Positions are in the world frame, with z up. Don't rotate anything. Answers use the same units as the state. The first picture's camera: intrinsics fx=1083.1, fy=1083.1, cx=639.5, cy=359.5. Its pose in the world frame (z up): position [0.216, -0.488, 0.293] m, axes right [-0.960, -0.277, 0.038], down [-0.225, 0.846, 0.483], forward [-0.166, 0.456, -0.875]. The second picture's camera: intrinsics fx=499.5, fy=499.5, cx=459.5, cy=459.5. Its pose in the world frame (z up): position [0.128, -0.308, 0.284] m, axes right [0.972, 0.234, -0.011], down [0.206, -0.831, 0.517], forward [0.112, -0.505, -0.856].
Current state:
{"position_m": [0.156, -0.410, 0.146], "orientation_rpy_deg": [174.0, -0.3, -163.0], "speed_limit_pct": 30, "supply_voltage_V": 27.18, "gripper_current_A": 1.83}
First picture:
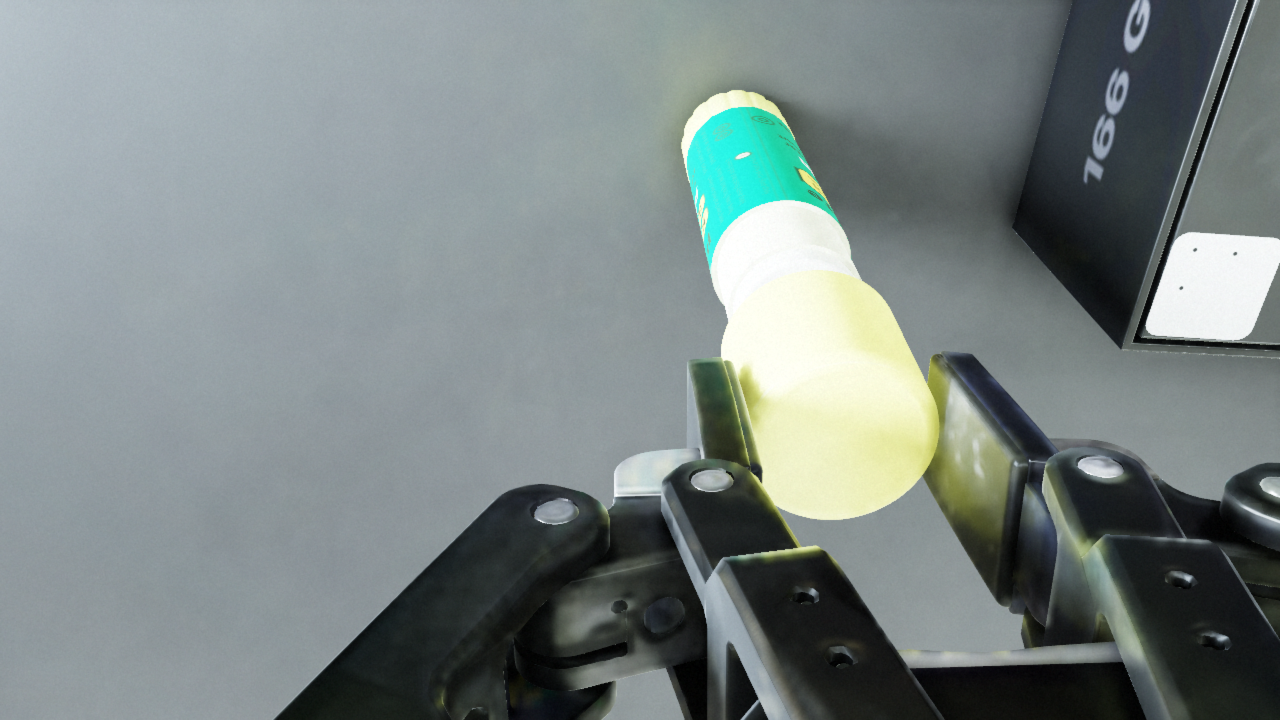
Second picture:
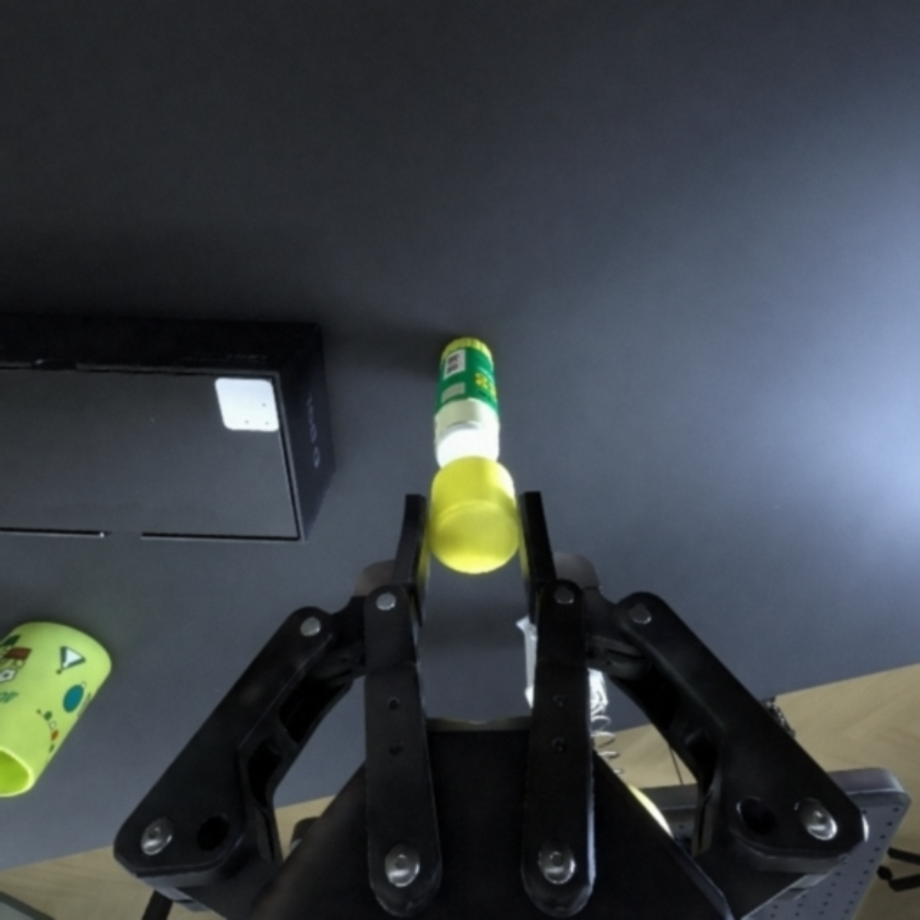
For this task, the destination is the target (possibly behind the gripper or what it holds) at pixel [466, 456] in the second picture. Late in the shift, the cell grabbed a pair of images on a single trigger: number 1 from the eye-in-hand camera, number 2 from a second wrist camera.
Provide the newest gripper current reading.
1.83 A
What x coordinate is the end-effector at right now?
0.156
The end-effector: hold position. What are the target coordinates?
[0.156, -0.410, 0.146]
